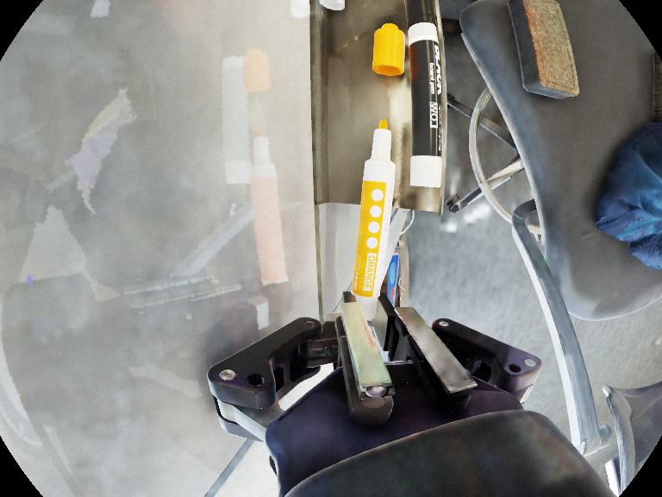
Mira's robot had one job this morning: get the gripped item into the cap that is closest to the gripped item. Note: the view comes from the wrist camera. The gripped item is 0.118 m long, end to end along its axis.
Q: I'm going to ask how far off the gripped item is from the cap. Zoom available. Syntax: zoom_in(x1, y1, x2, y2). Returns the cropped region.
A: zoom_in(320, 30, 490, 200)
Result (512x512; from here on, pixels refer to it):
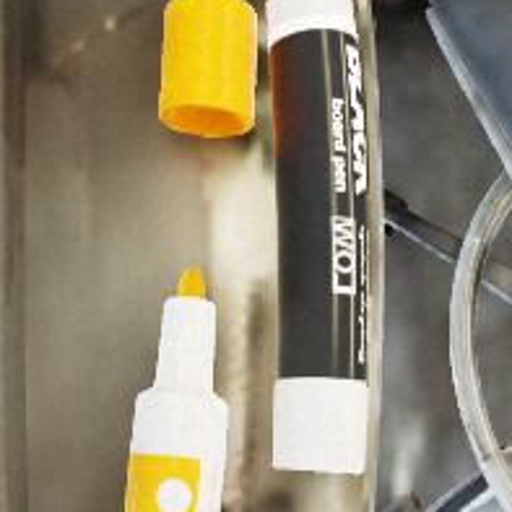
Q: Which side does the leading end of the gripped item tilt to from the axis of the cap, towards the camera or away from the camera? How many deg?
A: away, 5°
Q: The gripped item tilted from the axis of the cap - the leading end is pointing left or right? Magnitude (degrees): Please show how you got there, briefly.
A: Leading end at (192, 270)
30 mm back along its center line: (180, 427)
If it were straight, that would be at (179, 427)
The difference has a component of 0.8 px right
At about 5.45 px/mm, that's 0.8 / 5.45 = 0.1 mm
Its tail end leans asin(0.1 / 30) = 0° that way
Final answer: 0°
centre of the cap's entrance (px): (206, 120)
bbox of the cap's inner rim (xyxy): [169, 107, 242, 133]
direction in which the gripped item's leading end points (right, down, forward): [0.08, -0.97, -0.23]
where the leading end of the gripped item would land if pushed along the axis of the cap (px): (202, 120)
